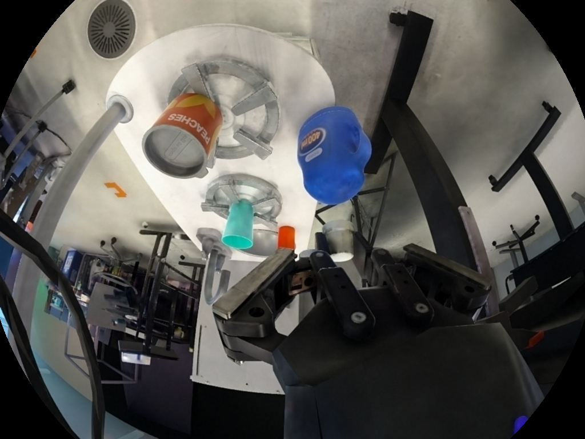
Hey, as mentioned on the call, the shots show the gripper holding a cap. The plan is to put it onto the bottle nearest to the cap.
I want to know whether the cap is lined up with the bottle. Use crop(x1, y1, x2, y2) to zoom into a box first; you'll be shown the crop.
crop(270, 160, 390, 280)
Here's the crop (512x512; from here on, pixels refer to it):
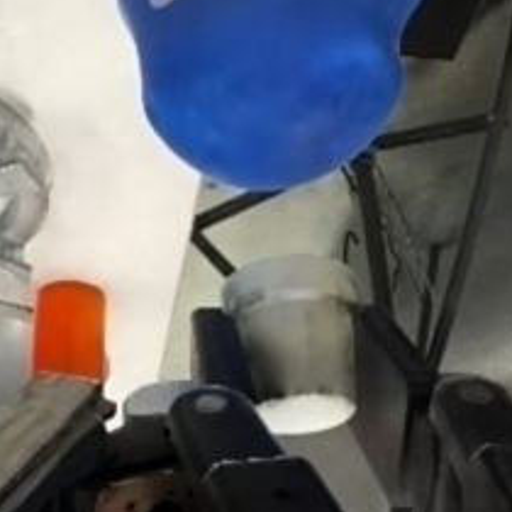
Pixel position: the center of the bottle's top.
(291, 166)
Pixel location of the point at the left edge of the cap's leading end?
(220, 295)
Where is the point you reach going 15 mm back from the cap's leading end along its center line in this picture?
(296, 363)
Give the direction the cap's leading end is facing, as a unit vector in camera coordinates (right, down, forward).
[0.01, -0.86, 0.51]
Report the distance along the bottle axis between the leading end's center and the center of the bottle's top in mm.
23.2 mm
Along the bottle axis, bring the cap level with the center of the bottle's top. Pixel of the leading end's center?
(279, 184)
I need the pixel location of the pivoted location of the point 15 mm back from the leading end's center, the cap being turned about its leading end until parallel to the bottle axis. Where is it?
(295, 363)
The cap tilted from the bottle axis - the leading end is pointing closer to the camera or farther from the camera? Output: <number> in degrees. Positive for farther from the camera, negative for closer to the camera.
-1
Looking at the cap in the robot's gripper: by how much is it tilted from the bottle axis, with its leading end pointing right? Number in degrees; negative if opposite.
-1
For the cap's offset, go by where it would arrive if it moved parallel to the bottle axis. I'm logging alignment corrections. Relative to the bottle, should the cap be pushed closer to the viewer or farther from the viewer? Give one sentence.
It should be pushed closer to the viewer.
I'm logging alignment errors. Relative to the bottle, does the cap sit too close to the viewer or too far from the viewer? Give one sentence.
It sits too far from the viewer.
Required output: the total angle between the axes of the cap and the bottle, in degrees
1
